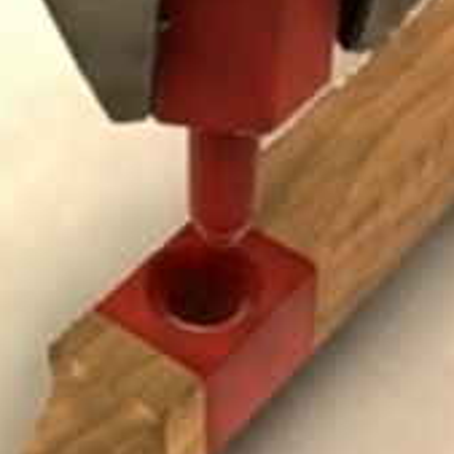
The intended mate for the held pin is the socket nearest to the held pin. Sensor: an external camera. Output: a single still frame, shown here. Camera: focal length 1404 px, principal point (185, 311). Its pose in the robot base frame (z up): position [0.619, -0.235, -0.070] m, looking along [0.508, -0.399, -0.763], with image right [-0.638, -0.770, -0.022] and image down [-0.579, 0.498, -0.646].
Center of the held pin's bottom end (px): (222, 239)
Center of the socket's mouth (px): (204, 284)
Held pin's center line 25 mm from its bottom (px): (226, 46)
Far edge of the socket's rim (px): (203, 245)
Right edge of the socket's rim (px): (258, 284)
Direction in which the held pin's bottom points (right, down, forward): [0.00, 0.63, 0.77]
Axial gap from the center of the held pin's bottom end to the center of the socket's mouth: 9.8 mm
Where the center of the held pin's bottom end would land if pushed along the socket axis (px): (222, 303)
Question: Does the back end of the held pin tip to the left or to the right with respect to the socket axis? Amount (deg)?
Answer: Right, 1.0°
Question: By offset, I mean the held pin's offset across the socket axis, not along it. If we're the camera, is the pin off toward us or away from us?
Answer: toward us
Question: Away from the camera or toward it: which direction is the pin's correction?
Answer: Away from the camera.
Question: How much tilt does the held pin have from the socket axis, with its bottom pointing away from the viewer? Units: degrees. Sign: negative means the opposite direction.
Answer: +0.9
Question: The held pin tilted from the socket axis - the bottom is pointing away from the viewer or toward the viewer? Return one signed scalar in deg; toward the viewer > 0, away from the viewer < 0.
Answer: -0.9
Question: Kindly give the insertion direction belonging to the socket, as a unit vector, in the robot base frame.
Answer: [0.00, 0.00, -1.00]
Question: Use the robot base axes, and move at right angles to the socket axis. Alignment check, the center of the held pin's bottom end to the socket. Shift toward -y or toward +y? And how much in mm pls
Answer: -y, 0.2 mm
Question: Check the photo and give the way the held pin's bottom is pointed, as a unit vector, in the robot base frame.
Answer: [0.02, 0.00, -1.00]
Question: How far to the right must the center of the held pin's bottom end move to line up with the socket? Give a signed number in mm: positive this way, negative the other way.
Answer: -1.9
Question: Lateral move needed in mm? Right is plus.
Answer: -1.9 mm
